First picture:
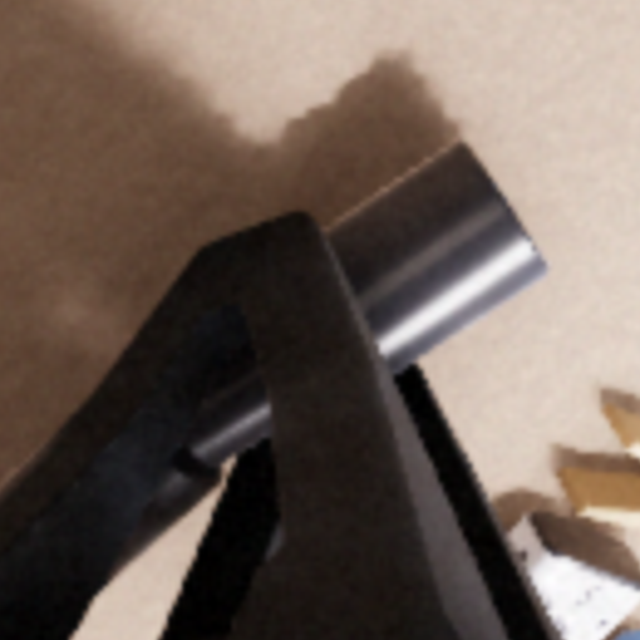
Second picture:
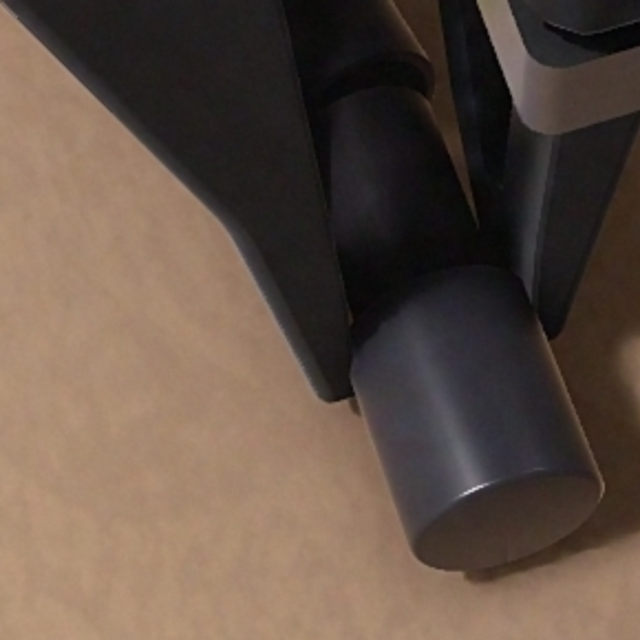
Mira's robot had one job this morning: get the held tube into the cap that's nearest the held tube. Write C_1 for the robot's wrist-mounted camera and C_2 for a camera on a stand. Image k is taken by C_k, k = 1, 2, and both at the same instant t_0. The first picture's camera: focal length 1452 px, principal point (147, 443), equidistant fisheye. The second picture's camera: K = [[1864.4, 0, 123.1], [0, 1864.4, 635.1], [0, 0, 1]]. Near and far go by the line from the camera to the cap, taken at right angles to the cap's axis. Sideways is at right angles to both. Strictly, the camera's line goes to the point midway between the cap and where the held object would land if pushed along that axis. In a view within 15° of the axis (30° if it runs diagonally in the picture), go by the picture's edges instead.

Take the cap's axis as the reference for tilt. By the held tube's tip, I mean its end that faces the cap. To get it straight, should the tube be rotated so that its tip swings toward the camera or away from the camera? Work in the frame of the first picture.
Away from the camera

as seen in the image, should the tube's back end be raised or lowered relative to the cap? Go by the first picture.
it should be raised.
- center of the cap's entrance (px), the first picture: (171, 425)
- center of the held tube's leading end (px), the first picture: (185, 417)
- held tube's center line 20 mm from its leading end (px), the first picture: (330, 321)
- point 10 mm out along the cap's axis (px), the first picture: (232, 369)
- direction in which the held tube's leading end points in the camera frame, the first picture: [-0.80, 0.53, 0.29]
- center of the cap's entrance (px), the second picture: (355, 120)
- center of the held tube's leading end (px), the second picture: (363, 134)
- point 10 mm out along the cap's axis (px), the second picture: (402, 198)
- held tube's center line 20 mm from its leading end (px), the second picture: (426, 304)
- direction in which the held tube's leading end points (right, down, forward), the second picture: [-0.24, -0.89, 0.39]
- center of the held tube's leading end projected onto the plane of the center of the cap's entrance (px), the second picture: (354, 119)
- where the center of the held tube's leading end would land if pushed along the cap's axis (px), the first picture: (172, 428)
